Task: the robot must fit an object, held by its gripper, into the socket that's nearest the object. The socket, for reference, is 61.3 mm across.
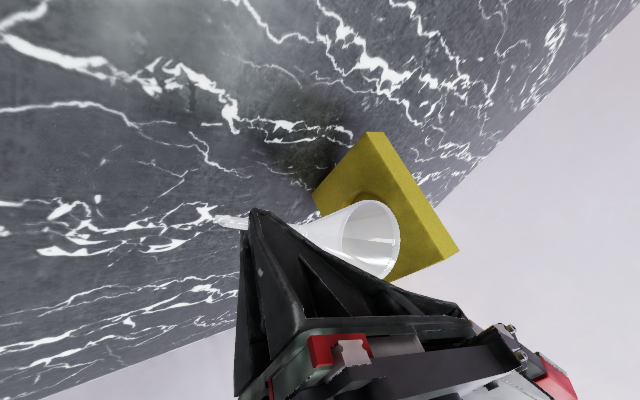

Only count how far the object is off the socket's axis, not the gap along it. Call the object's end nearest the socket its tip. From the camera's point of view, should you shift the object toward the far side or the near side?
The far side
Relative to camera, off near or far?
Near
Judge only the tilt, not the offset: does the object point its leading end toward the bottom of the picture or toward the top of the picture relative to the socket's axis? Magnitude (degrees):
19° down
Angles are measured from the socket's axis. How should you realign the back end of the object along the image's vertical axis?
Tilt it down
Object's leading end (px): (367, 240)
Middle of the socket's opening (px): (365, 228)
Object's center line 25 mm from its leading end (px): (340, 237)
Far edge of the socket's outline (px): (342, 237)
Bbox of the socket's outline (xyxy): [339, 190, 399, 266]
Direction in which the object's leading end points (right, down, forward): [0.82, 0.18, 0.54]
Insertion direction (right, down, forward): [0.77, -0.14, 0.62]
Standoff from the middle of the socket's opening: 11.4 mm
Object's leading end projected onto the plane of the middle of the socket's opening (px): (376, 237)
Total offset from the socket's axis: 11.9 mm
